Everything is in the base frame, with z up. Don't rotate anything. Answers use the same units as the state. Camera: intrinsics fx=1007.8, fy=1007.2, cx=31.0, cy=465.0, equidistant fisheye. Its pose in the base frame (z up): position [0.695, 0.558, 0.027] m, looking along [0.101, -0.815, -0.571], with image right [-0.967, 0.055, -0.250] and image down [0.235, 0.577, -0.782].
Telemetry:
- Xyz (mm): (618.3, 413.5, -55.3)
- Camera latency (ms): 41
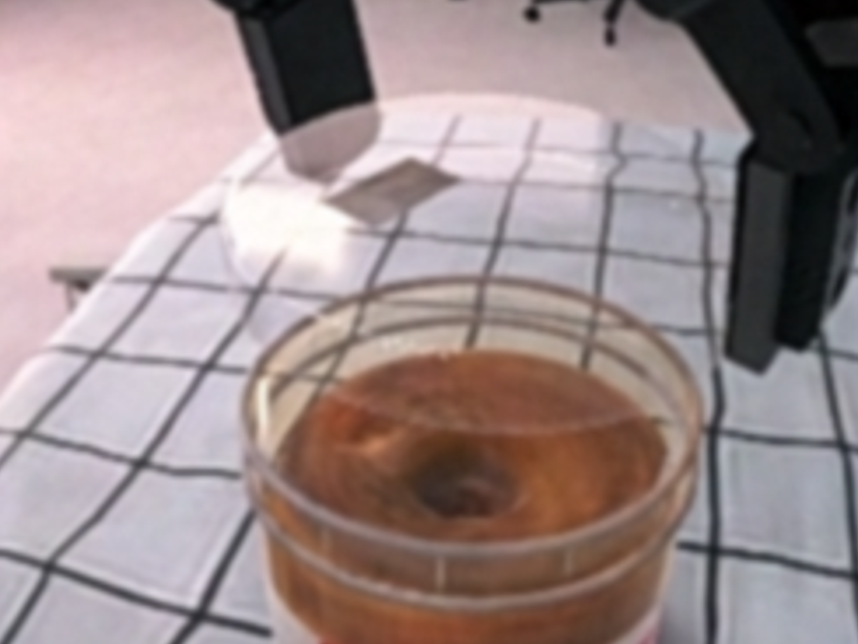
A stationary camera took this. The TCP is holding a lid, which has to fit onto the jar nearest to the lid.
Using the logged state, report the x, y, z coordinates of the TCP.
(618.3, 413.5, -55.3)
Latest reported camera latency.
41 ms
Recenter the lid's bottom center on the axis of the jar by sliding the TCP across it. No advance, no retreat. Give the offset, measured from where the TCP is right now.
(3.6, 1.0, 0.0)
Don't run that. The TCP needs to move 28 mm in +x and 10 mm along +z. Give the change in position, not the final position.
(28.0, 0.0, 10.0)
